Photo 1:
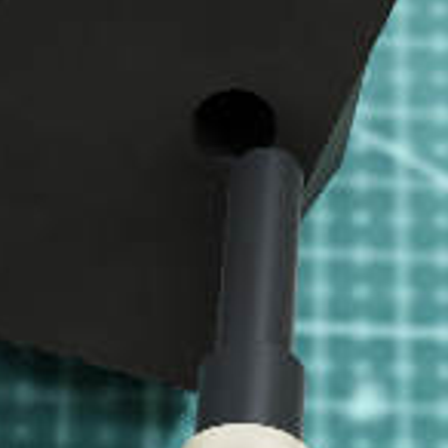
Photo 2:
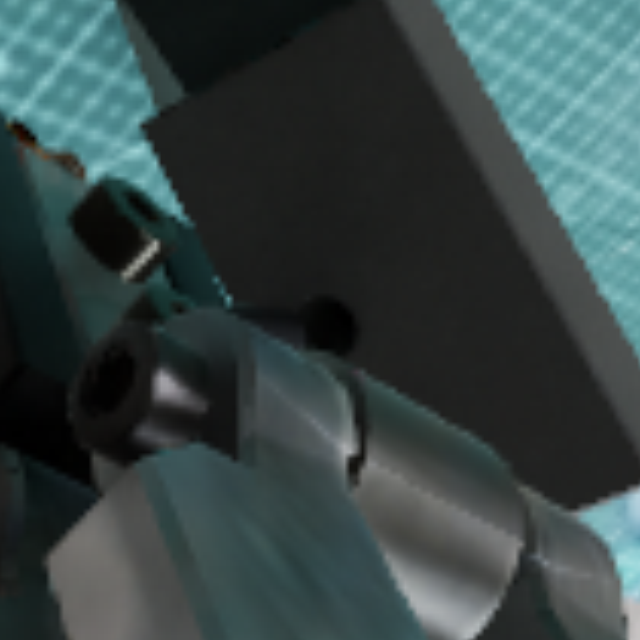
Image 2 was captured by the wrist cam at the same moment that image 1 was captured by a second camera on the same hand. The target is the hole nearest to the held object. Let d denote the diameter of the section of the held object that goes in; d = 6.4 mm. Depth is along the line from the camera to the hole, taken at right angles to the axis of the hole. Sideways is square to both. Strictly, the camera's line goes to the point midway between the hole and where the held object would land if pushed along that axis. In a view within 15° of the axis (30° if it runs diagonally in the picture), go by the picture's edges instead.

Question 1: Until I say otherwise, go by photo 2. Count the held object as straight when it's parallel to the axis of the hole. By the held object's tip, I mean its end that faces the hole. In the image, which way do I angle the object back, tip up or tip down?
Tip up

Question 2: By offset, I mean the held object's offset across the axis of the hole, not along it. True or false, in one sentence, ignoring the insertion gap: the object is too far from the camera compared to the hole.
True, it is too far from the camera.
